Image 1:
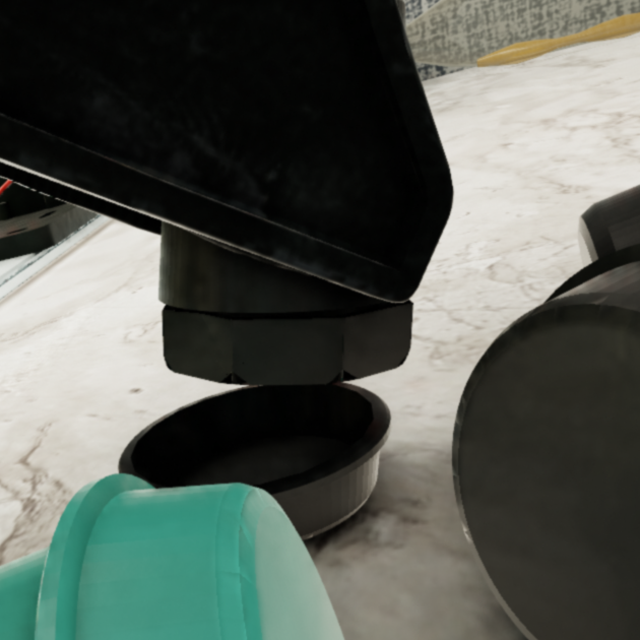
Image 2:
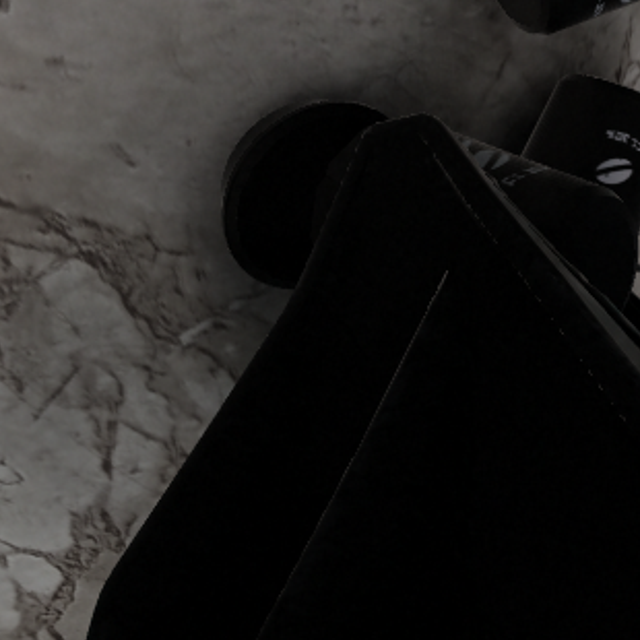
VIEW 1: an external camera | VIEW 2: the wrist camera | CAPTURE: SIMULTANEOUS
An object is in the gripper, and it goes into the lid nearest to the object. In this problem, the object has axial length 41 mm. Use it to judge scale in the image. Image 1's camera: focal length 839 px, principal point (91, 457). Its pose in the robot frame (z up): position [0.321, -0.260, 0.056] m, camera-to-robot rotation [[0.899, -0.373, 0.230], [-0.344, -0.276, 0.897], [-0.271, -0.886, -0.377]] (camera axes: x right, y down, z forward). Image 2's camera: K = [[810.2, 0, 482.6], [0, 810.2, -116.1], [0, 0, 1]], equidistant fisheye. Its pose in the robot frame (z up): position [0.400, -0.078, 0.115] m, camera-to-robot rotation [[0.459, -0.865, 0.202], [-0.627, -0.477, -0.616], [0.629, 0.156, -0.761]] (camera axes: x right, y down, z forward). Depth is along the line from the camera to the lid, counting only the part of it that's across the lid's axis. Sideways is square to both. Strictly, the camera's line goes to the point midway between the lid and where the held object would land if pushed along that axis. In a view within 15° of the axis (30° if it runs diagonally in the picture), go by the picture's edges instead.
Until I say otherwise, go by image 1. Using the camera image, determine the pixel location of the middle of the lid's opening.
(247, 431)
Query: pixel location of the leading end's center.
(282, 356)
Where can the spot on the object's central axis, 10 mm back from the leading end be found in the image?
(282, 277)
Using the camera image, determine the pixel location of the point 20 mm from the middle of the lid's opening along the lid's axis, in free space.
(215, 288)
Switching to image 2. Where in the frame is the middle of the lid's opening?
(325, 202)
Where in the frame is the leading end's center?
(386, 208)
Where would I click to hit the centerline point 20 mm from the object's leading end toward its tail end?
(474, 242)
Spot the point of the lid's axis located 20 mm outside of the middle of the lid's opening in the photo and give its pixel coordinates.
(390, 261)
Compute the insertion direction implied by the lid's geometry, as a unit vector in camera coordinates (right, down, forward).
[-0.63, -0.16, 0.76]
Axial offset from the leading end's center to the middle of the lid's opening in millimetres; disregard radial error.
10 mm
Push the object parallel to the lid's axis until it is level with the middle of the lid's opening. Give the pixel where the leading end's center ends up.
(355, 183)
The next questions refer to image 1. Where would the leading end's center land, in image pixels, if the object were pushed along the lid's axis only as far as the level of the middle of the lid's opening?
(295, 425)
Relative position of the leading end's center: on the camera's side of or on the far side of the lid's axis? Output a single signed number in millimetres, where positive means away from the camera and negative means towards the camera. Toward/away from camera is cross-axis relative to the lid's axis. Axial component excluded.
-1
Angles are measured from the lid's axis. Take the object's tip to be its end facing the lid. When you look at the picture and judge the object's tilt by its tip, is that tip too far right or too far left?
The tip is too far left.
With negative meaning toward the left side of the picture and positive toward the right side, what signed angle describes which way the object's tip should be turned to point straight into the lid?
+11°
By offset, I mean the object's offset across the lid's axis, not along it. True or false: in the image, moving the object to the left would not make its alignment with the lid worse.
True
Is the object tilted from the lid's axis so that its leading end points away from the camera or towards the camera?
Towards
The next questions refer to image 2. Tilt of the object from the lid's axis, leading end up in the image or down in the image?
Down
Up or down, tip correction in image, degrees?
Up 12°
